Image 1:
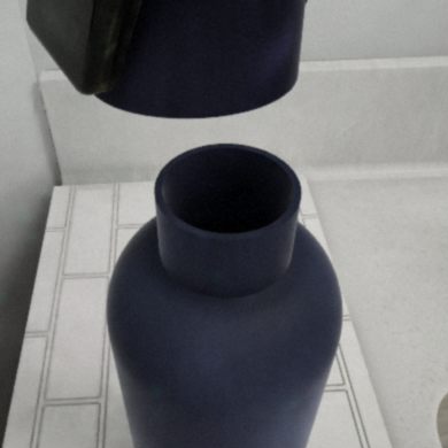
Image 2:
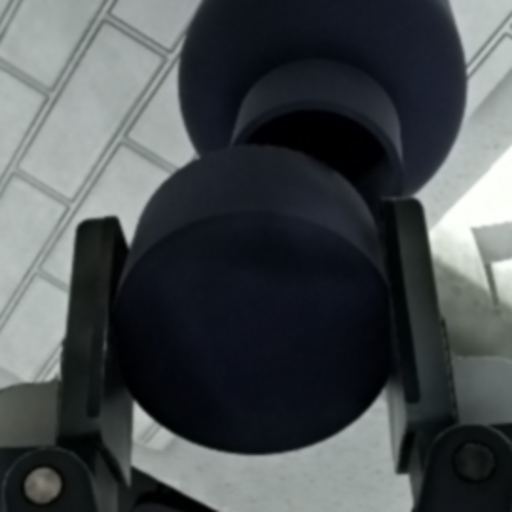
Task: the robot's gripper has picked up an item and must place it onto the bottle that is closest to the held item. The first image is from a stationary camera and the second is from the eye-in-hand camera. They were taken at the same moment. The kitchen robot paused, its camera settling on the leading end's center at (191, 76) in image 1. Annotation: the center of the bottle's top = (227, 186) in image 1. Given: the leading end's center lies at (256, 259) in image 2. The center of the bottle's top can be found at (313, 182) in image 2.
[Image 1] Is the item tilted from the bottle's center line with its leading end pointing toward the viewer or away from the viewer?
toward
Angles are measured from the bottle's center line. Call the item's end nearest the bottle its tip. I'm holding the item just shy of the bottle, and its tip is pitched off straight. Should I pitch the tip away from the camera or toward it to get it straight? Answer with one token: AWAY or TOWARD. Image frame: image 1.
AWAY
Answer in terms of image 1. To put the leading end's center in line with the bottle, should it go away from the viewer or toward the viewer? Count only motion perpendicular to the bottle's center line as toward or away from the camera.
away
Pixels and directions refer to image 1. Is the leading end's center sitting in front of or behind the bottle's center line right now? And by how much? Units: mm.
in front, 3 mm
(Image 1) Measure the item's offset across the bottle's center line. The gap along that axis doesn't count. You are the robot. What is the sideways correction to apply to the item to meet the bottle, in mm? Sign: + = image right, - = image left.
+8 mm
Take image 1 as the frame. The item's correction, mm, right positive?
8 mm
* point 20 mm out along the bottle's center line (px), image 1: (229, 118)
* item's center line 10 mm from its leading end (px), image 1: (190, 26)
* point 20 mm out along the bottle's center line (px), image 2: (308, 236)
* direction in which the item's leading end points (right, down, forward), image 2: [0.06, -0.42, 0.91]
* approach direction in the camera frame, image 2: [0.14, -0.53, 0.84]
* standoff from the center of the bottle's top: 32 mm
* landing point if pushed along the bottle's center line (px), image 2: (272, 168)
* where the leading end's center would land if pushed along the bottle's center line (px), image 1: (194, 194)
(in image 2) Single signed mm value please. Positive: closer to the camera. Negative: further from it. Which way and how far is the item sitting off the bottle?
2
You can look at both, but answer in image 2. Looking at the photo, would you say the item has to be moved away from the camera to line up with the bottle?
Yes
